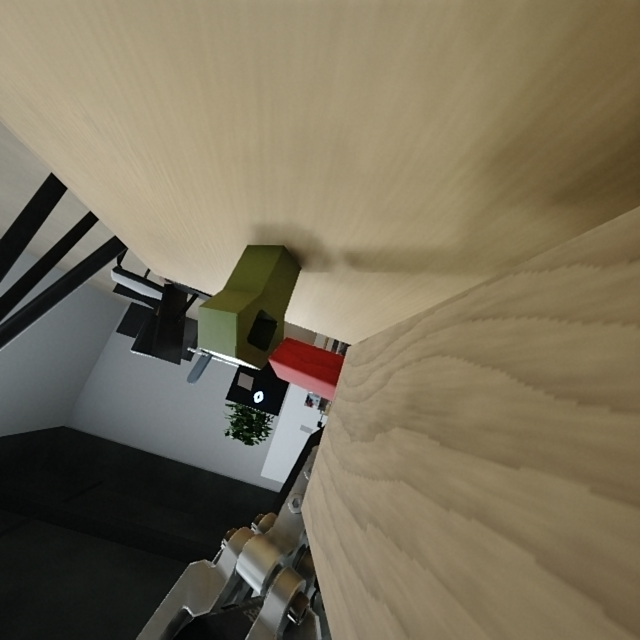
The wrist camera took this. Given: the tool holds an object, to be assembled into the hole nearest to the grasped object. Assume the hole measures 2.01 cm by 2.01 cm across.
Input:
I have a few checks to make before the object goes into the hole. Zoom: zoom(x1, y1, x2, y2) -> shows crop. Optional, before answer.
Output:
zoom(200, 280, 350, 430)
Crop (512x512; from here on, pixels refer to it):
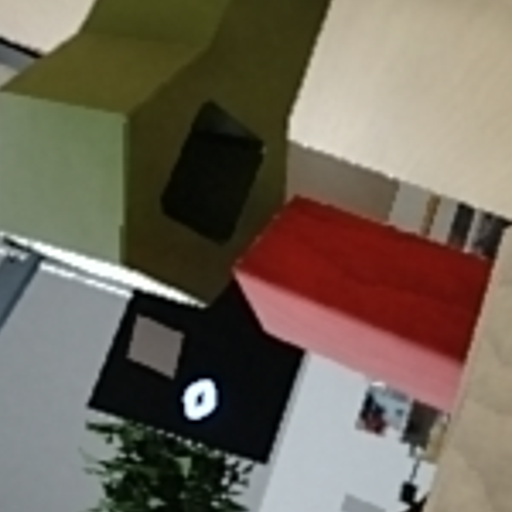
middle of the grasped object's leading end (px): [277, 260]
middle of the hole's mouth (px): [216, 174]
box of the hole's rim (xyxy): [156, 95, 268, 249]
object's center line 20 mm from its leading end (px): [374, 299]
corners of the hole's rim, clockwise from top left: [205, 95], [268, 144], [226, 249], [156, 209]
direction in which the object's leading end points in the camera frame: [-0.83, -0.23, 0.51]
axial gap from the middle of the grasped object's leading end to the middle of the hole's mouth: 11.9 mm
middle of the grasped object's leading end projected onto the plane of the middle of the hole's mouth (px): [222, 246]
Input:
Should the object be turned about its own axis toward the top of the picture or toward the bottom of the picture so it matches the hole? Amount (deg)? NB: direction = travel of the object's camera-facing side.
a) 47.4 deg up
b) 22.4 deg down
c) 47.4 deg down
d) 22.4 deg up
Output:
b
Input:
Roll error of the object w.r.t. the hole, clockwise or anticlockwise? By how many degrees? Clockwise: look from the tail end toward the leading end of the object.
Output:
22.4 deg clockwise
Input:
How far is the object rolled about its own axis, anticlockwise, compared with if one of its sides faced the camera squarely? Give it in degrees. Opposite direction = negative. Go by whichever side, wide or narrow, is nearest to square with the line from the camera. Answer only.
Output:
-27.6
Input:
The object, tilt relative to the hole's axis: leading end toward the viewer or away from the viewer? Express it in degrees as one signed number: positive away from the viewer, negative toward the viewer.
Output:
+2.0
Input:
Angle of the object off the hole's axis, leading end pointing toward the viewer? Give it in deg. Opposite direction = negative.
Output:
-2.0
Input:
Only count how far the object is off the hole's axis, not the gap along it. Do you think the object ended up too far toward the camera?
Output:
No
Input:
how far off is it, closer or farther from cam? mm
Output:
farther, 6.6 mm
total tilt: 5.8 deg
